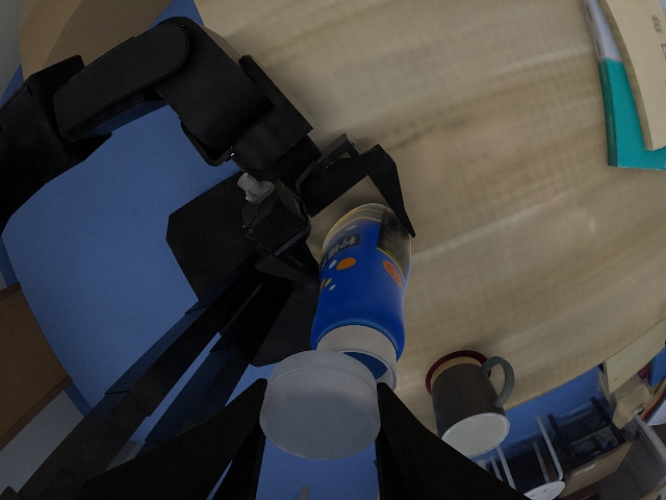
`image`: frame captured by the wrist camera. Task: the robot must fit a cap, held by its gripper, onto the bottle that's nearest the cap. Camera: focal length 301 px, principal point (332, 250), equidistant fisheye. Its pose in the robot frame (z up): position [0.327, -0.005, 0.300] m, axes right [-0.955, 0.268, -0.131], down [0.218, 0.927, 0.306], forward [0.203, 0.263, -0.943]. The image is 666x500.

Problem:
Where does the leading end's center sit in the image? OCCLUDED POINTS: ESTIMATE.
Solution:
(322, 390)
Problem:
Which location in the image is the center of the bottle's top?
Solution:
(352, 382)
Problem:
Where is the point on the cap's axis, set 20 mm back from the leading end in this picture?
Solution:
(319, 431)
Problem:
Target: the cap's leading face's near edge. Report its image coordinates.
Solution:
(327, 349)
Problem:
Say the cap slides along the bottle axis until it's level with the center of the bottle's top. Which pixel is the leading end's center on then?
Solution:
(324, 381)
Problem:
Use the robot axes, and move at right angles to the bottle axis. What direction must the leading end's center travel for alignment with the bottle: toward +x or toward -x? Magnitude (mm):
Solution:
-x, 11 mm
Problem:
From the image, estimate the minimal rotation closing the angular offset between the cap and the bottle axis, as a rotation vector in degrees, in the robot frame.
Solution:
[2, 6, 0]
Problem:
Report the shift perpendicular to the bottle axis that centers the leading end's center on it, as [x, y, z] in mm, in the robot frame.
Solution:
[-11.1, 2.1, 0.0]
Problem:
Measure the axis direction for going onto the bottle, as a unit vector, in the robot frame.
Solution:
[0.00, 0.00, -1.00]
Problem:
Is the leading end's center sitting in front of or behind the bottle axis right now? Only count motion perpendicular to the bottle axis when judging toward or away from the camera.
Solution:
Behind
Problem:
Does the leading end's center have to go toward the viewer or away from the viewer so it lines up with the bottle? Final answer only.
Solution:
Toward
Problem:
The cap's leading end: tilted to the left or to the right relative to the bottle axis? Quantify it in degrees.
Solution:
Left, 6°
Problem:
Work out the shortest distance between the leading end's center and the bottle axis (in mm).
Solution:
11 mm
